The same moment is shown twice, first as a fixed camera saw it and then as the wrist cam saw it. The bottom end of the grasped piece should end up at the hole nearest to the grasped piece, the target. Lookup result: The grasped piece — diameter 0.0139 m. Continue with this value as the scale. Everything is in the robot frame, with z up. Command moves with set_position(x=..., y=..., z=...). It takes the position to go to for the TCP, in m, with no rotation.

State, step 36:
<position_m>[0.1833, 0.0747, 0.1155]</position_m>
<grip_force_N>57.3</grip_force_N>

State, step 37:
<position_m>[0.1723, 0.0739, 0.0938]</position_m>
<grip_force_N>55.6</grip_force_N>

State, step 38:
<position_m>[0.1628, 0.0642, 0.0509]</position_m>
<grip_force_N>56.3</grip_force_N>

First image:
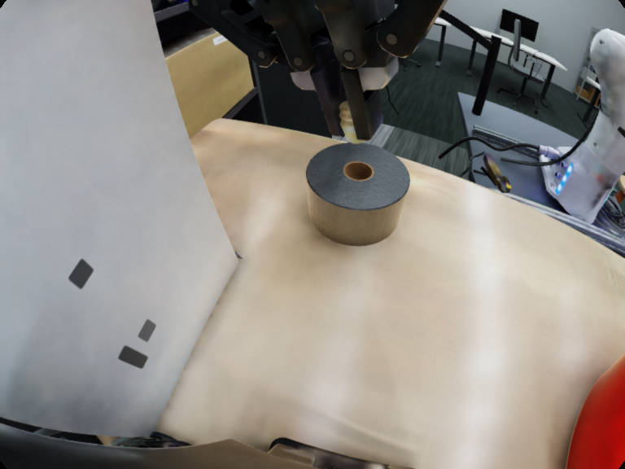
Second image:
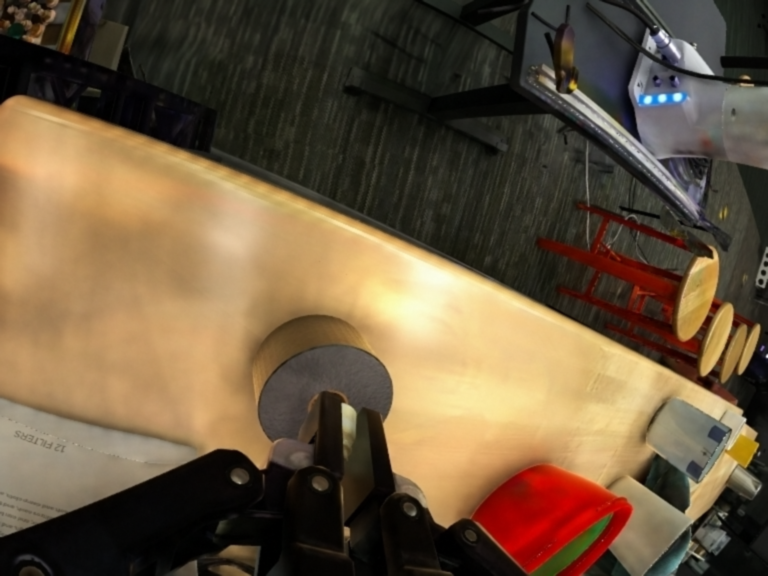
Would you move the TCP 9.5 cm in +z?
set_position(x=0.1628, y=0.0642, z=0.1459)
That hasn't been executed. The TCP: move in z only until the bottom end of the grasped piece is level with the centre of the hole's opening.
set_position(x=0.1628, y=0.0642, z=0.0340)
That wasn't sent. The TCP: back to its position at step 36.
set_position(x=0.1833, y=0.0747, z=0.1155)
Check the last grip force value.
56.3 N
